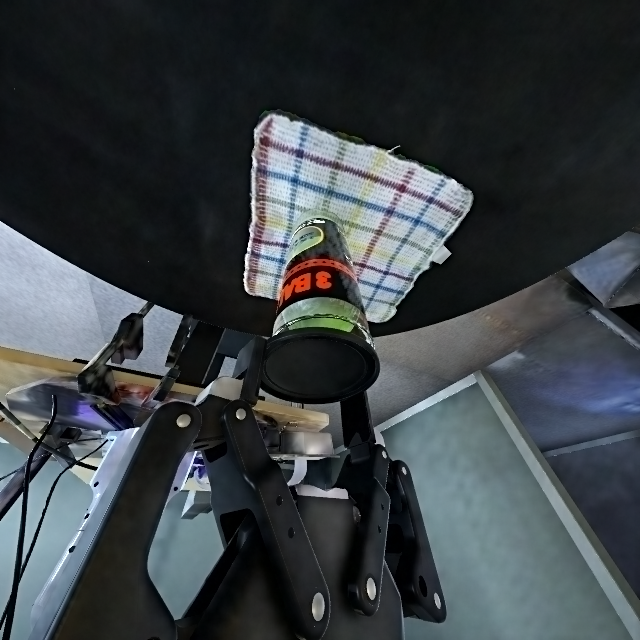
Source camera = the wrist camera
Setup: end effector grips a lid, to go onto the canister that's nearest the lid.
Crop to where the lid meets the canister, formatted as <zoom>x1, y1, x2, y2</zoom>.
<zoom>200, 230, 400, 430</zoom>
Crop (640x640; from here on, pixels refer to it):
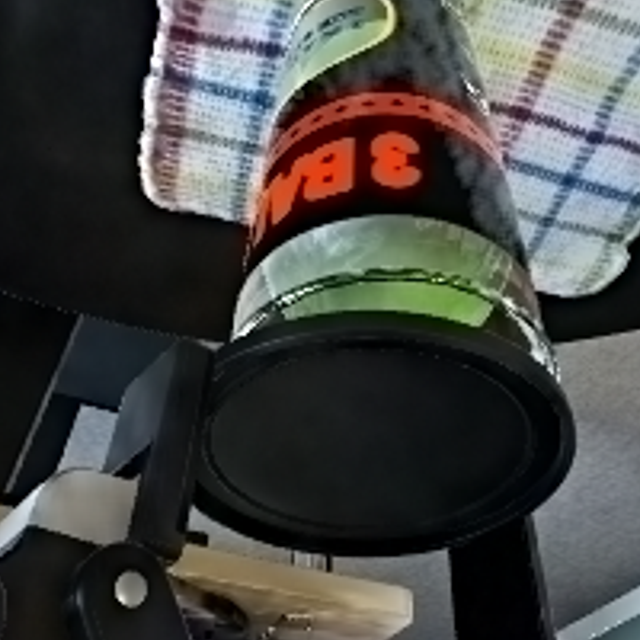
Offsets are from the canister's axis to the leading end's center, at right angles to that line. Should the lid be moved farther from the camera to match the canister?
Yes
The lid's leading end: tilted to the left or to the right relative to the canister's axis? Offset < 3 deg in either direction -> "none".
none
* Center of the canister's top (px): [389, 399]
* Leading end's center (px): [369, 445]
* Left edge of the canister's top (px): [219, 402]
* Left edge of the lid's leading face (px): [169, 448]
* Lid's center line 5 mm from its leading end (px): [369, 466]
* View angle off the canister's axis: 53 deg
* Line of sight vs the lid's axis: 57 deg
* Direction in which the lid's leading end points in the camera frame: [-0.02, -0.70, 0.72]
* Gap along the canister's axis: 14 mm
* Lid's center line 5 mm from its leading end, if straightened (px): [369, 466]
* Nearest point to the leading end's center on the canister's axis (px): [390, 454]
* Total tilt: 0 deg
